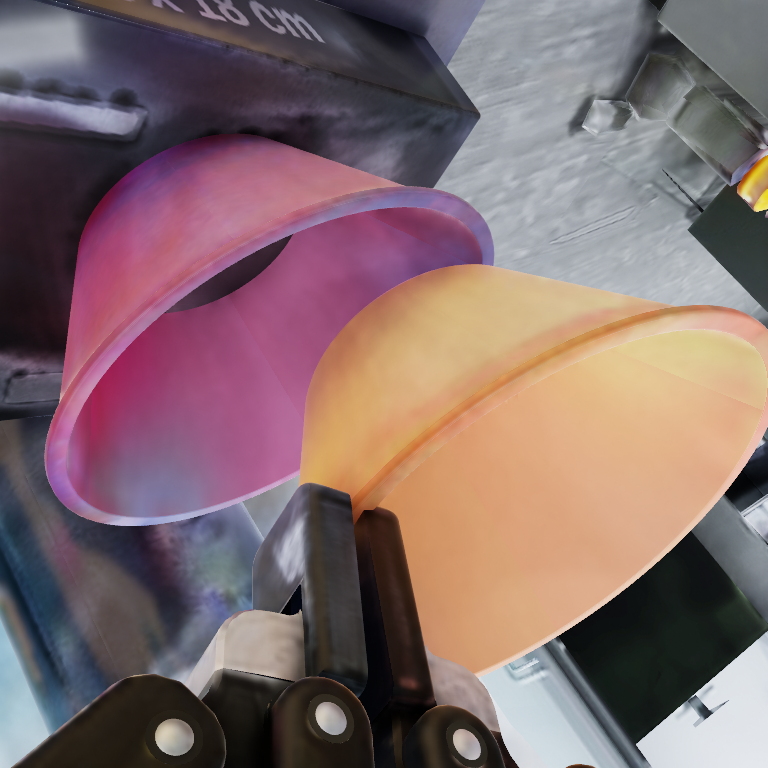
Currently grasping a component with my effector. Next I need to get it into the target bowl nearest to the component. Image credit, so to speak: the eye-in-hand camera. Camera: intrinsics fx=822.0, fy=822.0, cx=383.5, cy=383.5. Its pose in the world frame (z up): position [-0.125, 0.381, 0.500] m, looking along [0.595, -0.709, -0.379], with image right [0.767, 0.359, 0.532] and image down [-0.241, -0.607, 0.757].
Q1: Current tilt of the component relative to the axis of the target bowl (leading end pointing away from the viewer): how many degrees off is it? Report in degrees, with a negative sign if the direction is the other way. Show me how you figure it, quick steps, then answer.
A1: If it were straight, the component would be seen about 68° from end-on
It's seen about 54° from end-on
Its rear end leans 68 - 54 = 14° toward the viewer, so its leading end points away from the viewer
Answer: 14
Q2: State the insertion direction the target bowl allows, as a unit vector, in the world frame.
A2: [0.00, 0.00, -1.00]
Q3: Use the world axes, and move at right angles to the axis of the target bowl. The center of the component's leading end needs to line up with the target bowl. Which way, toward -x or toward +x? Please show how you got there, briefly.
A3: Move to the right ≈ -28.0 mm, along [0.78, 0.63, 0.00]
Move away from the viewer ≈ -7.7 mm, along [0.63, -0.78, 0.00]
x: -28.0 × 0.78 + -7.7 × 0.63 = -26.7 mm
Answer: -x
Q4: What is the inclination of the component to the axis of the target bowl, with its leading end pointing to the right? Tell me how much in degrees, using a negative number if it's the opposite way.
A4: 1
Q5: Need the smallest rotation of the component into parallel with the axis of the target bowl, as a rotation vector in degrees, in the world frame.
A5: [11, 10, 0]
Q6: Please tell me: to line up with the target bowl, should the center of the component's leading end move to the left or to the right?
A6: Left
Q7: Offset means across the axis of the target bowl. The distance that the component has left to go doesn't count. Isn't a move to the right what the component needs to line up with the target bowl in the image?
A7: No
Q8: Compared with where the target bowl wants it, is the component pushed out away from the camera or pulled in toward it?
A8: Pushed out
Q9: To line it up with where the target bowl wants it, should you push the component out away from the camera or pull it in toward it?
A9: Pull in
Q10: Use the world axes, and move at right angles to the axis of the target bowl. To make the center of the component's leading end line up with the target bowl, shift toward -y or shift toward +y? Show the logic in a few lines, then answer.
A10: Move to the right ≈ -28.0 mm, along [0.78, 0.63, 0.00]
Move away from the viewer ≈ -7.7 mm, along [0.63, -0.78, 0.00]
y: -28.0 × 0.63 + -7.7 × -0.78 = -11.6 mm
Answer: -y
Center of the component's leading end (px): (420, 365)
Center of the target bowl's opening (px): (294, 381)
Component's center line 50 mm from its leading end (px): (531, 516)
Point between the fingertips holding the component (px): (326, 532)
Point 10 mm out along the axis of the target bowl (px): (314, 412)
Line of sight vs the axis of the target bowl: 64°
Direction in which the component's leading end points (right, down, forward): [-0.45, -0.66, 0.60]
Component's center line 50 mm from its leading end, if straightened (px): (540, 530)
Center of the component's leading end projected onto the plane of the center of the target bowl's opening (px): (393, 328)
